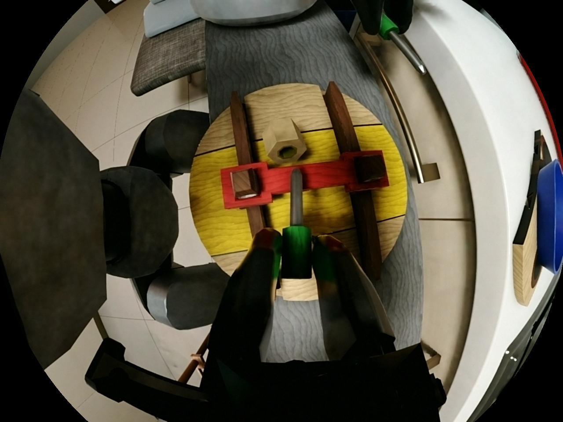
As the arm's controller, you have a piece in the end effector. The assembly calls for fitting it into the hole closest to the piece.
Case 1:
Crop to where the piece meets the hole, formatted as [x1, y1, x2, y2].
[250, 130, 350, 230]
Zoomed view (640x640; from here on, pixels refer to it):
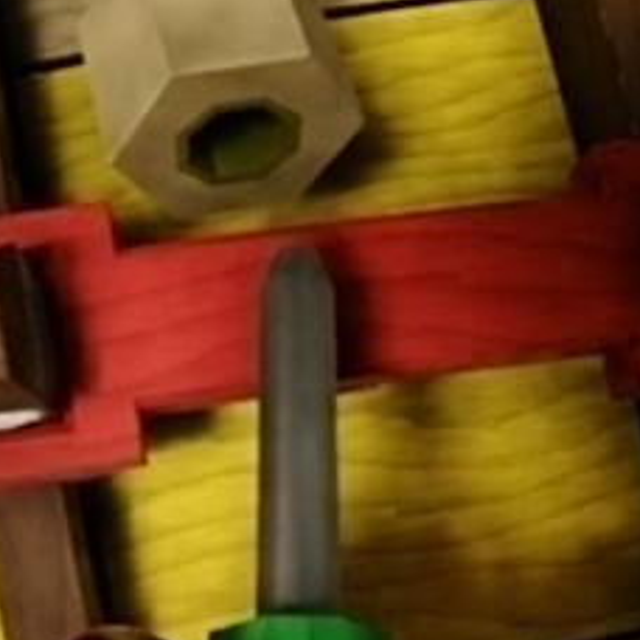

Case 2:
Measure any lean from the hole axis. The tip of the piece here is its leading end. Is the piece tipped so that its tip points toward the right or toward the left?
Its tip points toward the right.

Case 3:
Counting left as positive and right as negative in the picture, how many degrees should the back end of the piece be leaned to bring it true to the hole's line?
-13°

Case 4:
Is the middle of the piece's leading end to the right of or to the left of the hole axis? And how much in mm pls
right, 2.2 mm

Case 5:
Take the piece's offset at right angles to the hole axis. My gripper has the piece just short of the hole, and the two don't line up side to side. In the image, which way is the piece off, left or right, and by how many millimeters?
Right, 2.2 mm

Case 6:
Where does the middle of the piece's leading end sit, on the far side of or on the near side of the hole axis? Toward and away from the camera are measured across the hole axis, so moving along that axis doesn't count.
near side

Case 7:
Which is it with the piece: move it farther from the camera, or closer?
Move it farther from the camera, 2.1 mm.

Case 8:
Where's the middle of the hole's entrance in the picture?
[238, 143]

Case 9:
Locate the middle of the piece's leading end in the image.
[295, 252]

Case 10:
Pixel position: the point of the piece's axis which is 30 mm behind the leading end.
[297, 546]

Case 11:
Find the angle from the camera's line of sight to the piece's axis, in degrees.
56°

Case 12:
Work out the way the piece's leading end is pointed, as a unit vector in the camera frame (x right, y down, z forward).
[0.03, -0.92, 0.38]

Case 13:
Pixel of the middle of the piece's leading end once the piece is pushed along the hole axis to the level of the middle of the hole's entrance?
[255, 125]

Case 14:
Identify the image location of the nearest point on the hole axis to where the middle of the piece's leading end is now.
[276, 270]
